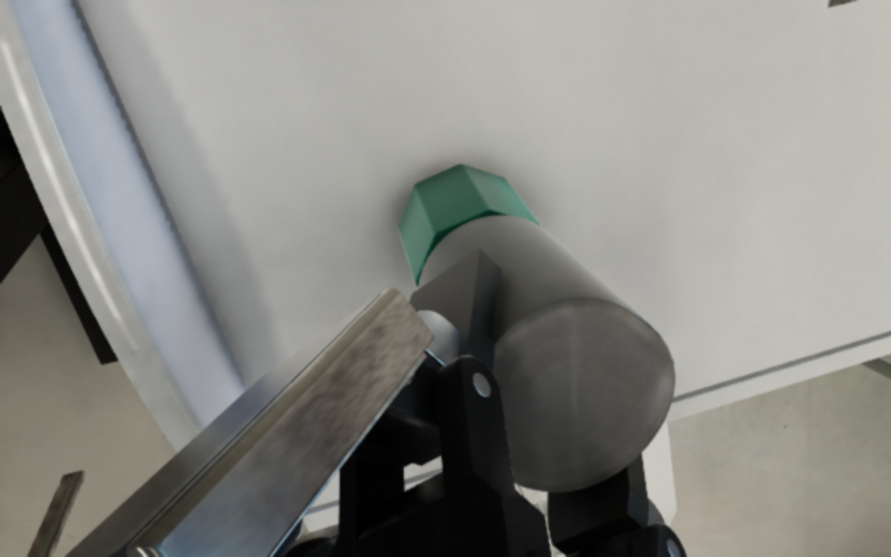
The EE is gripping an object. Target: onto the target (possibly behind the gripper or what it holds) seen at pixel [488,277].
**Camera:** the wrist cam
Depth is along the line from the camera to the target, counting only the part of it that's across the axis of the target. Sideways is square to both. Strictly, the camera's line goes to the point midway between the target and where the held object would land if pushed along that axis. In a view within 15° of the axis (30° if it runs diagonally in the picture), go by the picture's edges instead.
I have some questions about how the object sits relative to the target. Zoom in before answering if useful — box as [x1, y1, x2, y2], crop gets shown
[330, 160, 680, 510]
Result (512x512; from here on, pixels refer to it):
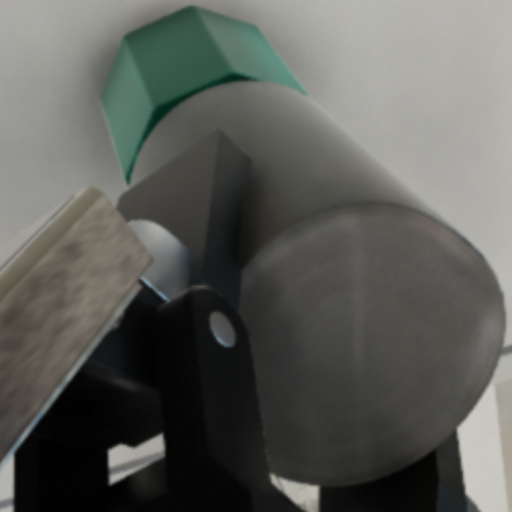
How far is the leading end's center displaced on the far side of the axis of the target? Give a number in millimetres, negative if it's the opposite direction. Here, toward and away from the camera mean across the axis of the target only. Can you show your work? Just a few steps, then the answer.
Leading end at (240, 189), target at (231, 172)
Gap along the axis ≈ 2.8 mm
Pushed straight on, it lands at (237, 183)
Its miss has a component of 11.9 px away from the camera
Scale that way ≈ 4.59 px/mm
Offset = 11.9 / 4.59 = 2.6 mm
Answer: 2.6
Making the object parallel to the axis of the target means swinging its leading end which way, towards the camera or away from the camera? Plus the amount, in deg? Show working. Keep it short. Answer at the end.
Leading end at (240, 189)
50 mm back along its center line: (325, 313)
If it were straight, that would be at (319, 345)
The difference has a component of 24.1 px towards the camera
At about 5.41 px/mm, that's 24.1 / 5.41 = 4.5 mm
Its tail end leans asin(4.5 / 50) = 5° that way, so its leading end points away from the camera
Answer: towards, 5 degrees
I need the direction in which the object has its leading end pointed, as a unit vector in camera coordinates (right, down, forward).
[-0.19, -0.35, 0.92]
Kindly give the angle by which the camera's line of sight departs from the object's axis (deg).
26 degrees
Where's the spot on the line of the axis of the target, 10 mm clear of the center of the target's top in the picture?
(244, 197)
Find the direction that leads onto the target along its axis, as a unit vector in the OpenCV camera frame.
[-0.18, -0.44, 0.88]
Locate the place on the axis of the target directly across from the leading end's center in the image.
(235, 179)
